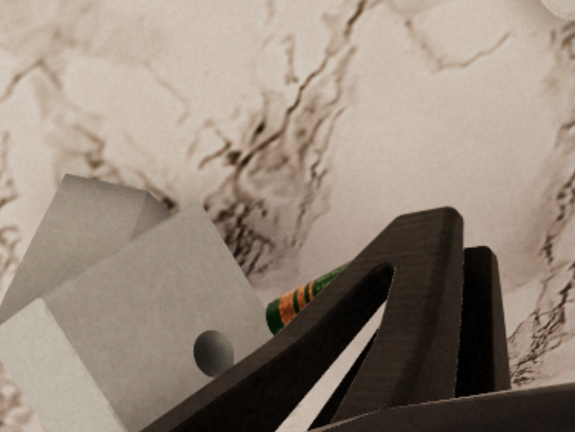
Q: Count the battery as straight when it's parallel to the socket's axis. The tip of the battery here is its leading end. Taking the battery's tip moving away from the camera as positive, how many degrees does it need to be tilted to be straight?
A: 11°

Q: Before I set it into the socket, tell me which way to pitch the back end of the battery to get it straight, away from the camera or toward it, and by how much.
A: Toward the camera by 11°

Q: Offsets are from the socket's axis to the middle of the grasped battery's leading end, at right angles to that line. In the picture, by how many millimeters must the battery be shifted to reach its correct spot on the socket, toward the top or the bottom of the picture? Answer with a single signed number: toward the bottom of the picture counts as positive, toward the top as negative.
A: +1.6 mm

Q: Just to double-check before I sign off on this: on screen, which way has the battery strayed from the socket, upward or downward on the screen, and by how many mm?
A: Upward, 1.6 mm

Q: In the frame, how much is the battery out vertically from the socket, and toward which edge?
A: 1.6 mm, toward the top edge

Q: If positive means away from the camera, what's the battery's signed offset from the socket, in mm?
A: -2.1 mm
